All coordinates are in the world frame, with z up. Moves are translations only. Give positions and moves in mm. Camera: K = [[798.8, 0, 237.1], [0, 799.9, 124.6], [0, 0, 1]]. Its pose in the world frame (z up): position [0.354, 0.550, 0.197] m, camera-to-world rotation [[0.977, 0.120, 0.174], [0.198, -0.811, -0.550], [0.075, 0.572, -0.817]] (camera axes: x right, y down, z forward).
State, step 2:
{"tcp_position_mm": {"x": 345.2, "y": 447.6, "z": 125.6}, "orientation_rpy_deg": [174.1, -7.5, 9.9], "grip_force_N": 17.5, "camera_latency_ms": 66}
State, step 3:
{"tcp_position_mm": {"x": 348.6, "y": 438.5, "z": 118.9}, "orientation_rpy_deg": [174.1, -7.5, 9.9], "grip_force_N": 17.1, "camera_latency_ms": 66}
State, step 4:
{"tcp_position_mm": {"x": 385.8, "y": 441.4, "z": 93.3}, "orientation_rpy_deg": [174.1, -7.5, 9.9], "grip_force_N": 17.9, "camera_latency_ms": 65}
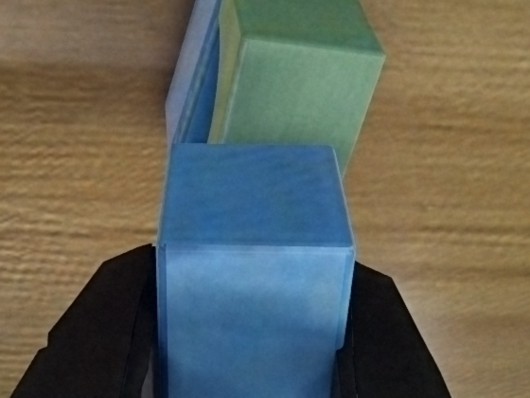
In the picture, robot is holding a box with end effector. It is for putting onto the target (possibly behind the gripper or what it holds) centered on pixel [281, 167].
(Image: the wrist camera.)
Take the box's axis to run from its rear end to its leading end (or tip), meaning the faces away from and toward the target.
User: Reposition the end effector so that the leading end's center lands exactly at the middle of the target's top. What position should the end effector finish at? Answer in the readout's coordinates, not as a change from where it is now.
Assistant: {"x": 395.0, "y": 447.1, "z": 65.7}
